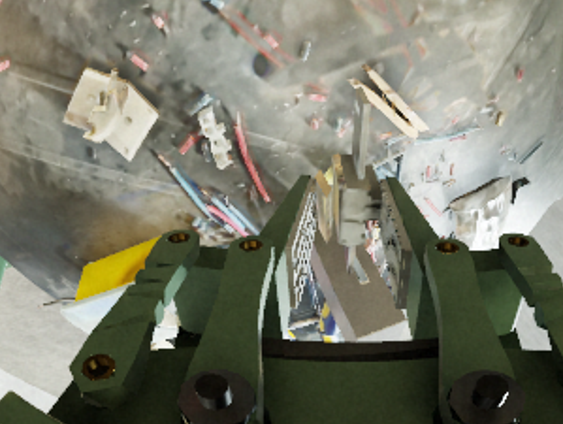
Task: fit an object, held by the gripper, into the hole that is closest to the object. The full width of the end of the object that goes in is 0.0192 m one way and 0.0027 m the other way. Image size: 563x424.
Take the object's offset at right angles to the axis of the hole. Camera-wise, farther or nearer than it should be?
Nearer

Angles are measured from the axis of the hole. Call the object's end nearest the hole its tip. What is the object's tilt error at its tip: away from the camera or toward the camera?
The tip is off by 6° toward the camera.

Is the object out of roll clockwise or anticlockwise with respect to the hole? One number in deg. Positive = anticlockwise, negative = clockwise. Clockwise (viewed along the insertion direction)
-14

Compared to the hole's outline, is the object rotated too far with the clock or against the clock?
with

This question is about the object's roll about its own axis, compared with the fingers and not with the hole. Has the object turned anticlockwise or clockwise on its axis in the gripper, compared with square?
anticlockwise

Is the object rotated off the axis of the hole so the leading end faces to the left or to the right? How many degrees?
1 deg right

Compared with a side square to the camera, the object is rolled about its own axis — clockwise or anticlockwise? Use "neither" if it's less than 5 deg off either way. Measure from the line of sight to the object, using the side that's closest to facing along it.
anticlockwise

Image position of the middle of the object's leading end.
(347, 261)

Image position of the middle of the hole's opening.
(357, 268)

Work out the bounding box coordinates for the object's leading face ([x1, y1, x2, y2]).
[343, 249, 352, 274]

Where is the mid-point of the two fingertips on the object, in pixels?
(347, 201)

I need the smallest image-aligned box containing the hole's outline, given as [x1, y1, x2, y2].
[347, 254, 368, 282]

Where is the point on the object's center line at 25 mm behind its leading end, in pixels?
(349, 230)

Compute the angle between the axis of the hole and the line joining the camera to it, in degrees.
34

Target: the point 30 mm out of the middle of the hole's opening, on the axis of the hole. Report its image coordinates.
(360, 239)

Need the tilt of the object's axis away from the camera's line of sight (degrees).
41

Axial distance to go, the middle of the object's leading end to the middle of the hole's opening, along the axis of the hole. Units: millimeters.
23 mm

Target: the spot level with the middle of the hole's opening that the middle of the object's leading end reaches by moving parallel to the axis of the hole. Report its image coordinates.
(346, 282)

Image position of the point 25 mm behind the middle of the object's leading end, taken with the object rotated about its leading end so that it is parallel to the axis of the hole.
(349, 233)
